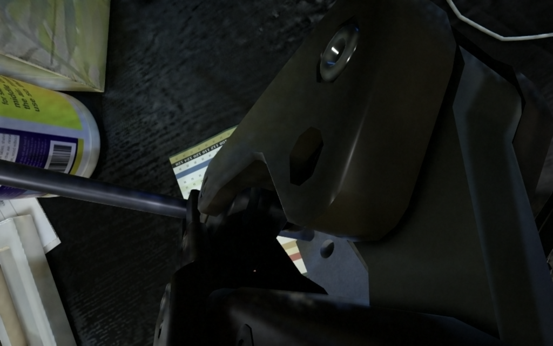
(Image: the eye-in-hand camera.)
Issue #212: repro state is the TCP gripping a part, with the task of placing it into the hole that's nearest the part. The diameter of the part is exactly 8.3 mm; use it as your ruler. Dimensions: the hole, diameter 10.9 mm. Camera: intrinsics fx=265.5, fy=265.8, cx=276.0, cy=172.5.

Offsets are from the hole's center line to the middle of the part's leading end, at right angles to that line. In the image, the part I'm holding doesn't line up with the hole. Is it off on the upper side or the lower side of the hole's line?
upper

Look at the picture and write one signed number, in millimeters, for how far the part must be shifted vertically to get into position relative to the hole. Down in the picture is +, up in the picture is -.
+3 mm
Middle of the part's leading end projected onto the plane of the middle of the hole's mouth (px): (330, 243)
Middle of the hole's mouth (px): (327, 248)
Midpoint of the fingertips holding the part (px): (209, 213)

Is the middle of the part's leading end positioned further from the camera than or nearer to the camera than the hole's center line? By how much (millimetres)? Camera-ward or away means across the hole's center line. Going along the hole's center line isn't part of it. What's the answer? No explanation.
Nearer, 1 mm

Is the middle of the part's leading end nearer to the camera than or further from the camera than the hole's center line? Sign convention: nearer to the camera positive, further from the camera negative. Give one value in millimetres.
1
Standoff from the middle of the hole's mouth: 15 mm

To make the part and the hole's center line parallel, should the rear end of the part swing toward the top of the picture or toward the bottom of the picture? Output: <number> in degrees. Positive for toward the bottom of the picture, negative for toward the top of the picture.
-12.7
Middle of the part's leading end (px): (311, 233)
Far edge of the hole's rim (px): (321, 245)
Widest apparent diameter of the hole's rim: 20 px
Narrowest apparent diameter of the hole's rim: 13 px
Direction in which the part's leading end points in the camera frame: [0.87, 0.26, 0.42]
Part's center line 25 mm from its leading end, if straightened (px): (273, 215)
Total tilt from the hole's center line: 12.7°
